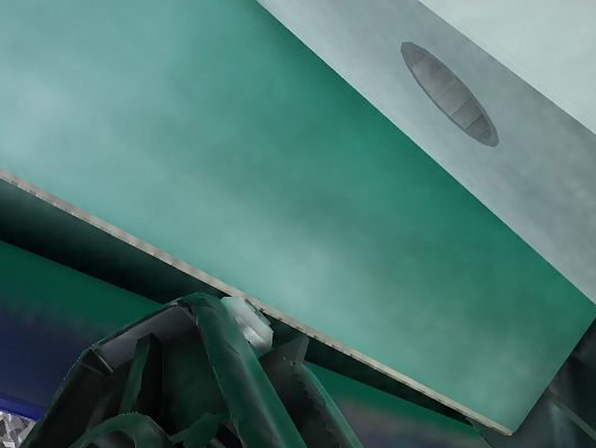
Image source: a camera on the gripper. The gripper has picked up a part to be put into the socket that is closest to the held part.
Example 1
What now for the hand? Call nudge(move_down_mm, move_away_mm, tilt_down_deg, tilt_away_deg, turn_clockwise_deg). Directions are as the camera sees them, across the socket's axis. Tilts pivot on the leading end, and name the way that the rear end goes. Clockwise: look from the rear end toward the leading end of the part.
nudge(-2.9, -0.1, -3, 4, 0)
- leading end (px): (258, 310)
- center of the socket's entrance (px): (448, 95)
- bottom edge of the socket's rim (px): (489, 139)
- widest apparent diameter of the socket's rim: 119 px
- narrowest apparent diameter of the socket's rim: 30 px
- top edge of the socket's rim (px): (407, 51)
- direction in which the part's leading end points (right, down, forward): [0.71, -0.70, 0.06]
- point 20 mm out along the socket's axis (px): (276, 249)
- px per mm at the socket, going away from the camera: 2.9
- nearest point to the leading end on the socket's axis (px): (236, 285)
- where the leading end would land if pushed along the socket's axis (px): (470, 119)
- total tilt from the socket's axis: 5°
